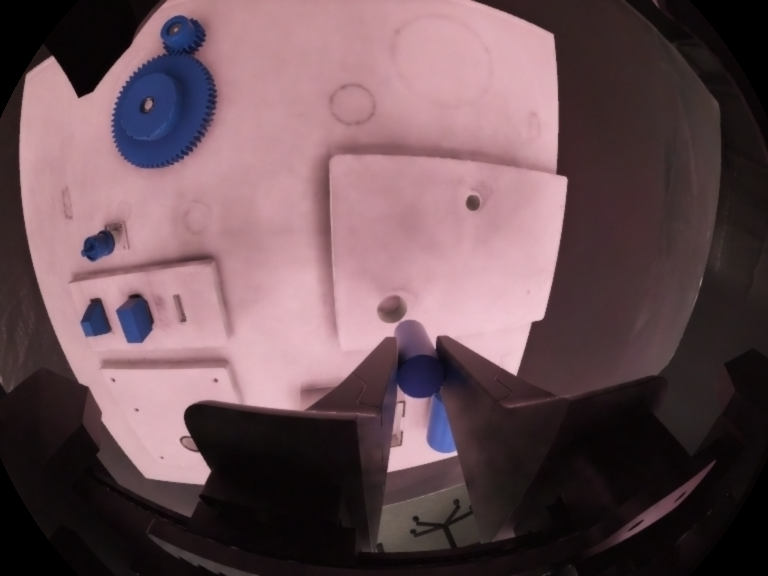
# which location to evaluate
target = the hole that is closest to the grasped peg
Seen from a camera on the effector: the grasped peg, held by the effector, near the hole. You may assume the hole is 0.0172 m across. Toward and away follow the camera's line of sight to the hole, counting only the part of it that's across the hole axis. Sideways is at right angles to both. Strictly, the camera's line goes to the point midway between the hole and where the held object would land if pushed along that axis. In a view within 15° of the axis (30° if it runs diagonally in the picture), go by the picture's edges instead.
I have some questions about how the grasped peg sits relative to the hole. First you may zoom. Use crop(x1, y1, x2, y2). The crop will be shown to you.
crop(350, 270, 530, 450)
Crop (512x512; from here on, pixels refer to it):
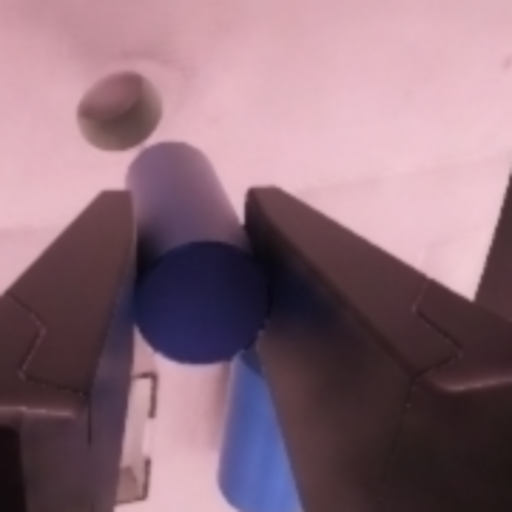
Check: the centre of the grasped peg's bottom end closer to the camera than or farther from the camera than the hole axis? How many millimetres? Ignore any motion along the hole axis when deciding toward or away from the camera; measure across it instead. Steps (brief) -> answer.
Leading end at (170, 185), hole at (120, 112)
Gap along the axis ≈ 24.2 mm
Pushed straight in, it lands at (131, 121)
Its miss has a component of 13.7 px farther from the camera
Scale that way ≈ 4.36 px/mm
Offset = 13.7 / 4.36 = 3.1 mm
=> Farther, 3.1 mm
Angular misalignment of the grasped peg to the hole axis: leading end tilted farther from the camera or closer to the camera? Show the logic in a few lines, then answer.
If it were straight, the grasped peg would be seen about 37° from end-on
It's seen about 17° from end-on
Its back end leans 37 - 17 = 20° closer to the camera, so its leading end points farther from the camera
=> Farther
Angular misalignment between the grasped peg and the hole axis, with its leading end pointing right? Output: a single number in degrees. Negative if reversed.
5
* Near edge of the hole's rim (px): (100, 79)
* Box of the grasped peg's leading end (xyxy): [123, 140, 216, 229]
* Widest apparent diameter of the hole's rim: 89 px
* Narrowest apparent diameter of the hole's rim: 75 px
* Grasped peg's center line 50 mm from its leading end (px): (203, 306)
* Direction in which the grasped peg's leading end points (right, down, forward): [0.01, -0.12, 0.99]
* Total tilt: 21°
